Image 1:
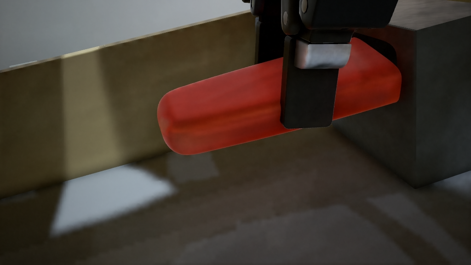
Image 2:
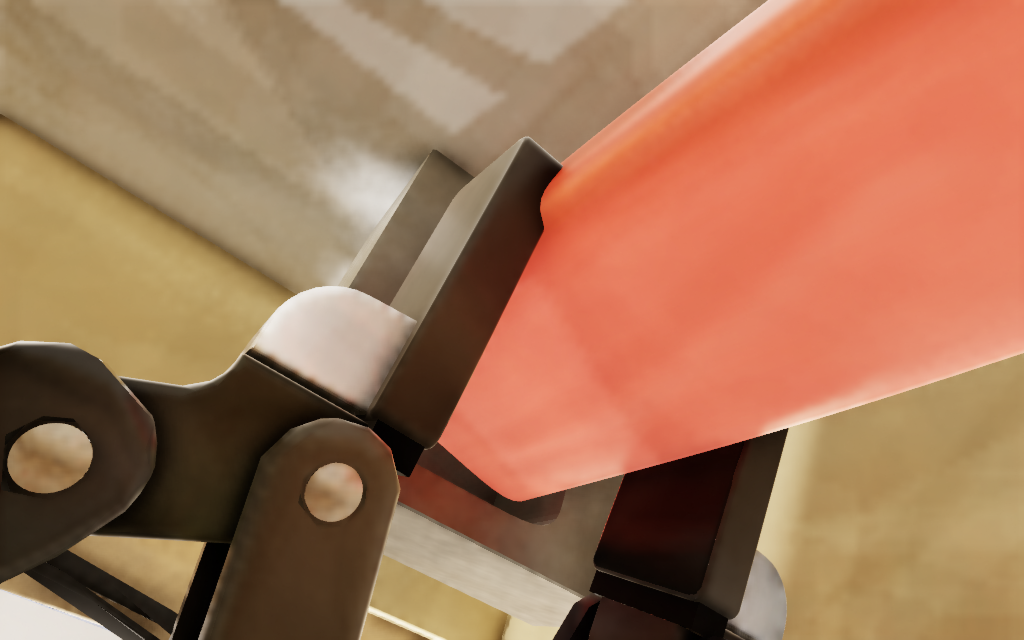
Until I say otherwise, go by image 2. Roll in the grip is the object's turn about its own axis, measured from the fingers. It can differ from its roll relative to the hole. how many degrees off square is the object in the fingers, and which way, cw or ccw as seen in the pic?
12° cw

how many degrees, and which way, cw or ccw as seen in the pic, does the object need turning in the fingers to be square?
12° ccw

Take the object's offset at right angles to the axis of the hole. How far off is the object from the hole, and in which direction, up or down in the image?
6.6 mm up

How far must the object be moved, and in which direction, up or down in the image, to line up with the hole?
6.6 mm down

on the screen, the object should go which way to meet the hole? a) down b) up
a

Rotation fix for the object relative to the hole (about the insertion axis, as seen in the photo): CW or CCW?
CCW

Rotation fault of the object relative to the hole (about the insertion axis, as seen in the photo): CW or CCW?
CW

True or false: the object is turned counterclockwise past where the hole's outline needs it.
False
